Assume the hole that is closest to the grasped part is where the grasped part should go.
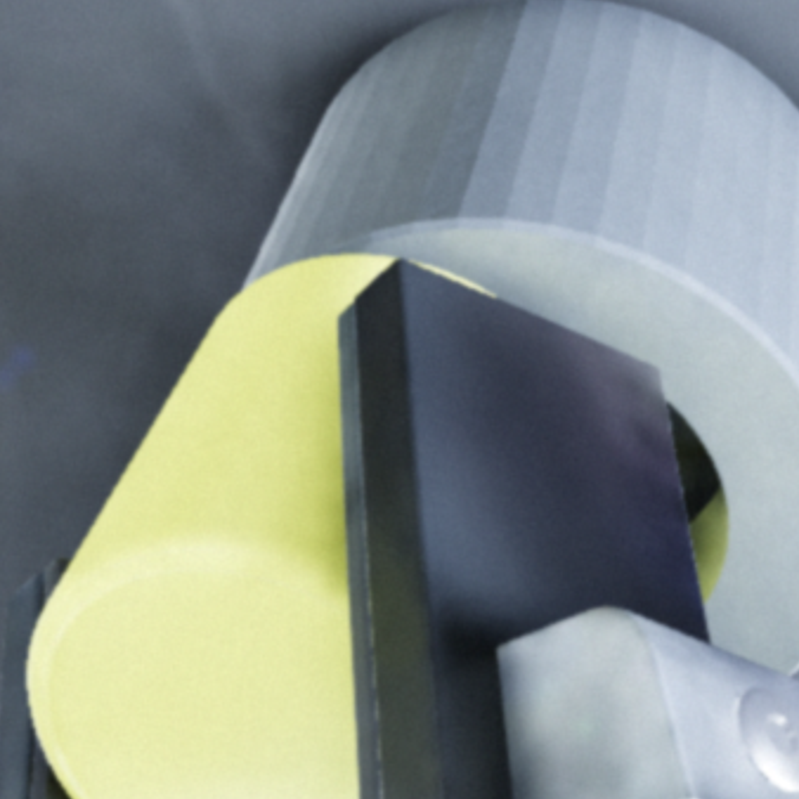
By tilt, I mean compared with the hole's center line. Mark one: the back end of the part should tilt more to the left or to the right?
right

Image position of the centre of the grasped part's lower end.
(394, 432)

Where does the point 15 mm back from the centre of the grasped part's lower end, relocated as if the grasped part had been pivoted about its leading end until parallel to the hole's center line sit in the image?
(346, 585)

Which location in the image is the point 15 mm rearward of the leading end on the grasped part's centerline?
(329, 581)

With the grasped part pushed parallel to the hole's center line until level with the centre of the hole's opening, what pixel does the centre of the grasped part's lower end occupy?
(398, 419)

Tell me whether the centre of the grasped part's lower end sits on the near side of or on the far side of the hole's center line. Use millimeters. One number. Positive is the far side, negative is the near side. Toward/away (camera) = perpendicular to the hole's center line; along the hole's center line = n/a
-5.1

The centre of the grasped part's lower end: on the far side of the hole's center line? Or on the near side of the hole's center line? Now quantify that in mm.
Near side, 5.1 mm
